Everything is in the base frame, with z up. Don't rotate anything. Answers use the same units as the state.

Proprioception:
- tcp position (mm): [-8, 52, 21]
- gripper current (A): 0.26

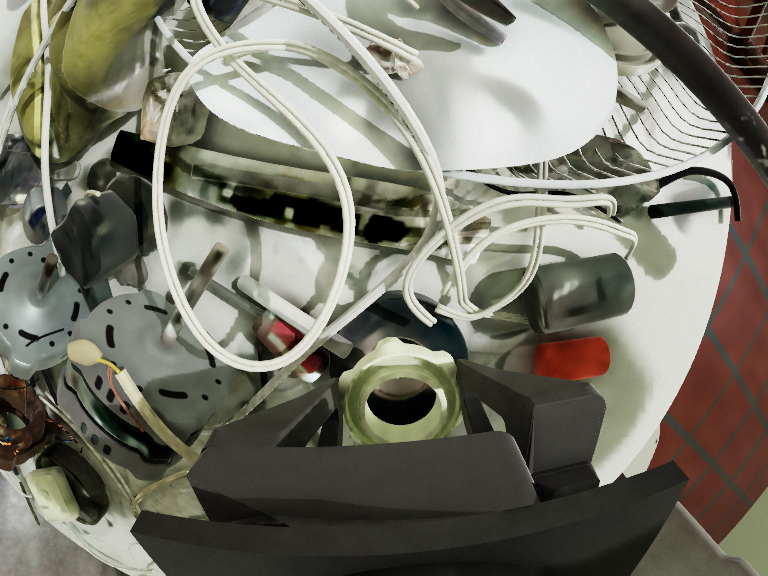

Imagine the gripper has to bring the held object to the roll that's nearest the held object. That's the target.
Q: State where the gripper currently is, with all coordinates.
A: [-8, 52, 21]
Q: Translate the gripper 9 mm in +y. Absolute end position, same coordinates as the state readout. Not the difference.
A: [-8, 61, 21]
